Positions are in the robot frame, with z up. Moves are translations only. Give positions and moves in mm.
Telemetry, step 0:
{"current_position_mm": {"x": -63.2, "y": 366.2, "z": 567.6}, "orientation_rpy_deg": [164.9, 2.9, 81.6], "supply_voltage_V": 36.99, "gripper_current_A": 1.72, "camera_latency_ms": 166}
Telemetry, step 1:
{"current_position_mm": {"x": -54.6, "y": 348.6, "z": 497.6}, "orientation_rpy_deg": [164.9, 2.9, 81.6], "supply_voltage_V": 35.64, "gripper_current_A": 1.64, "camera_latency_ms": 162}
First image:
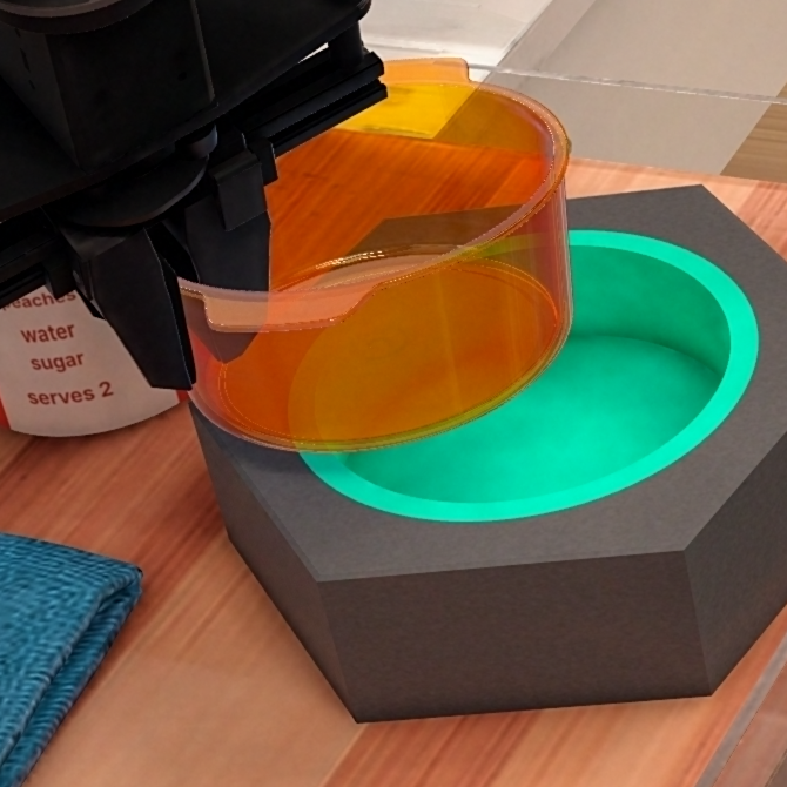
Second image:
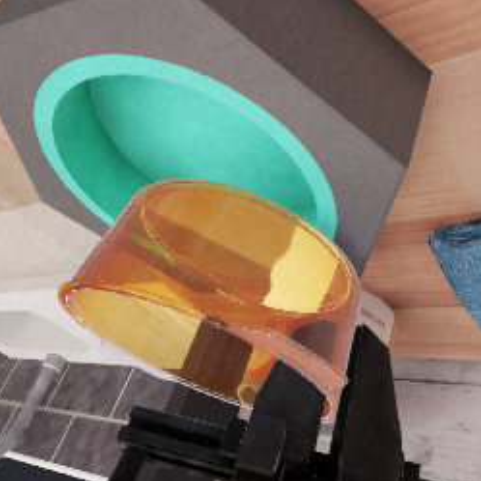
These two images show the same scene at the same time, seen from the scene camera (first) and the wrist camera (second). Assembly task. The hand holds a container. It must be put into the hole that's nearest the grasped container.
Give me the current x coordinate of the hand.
-54.6 mm
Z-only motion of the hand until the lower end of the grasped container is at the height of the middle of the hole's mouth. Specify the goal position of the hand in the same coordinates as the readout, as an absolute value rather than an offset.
{"x": -54.6, "y": 348.6, "z": 493.7}
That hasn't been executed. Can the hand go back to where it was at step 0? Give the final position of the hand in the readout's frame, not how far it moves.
{"x": -63.2, "y": 366.2, "z": 567.6}
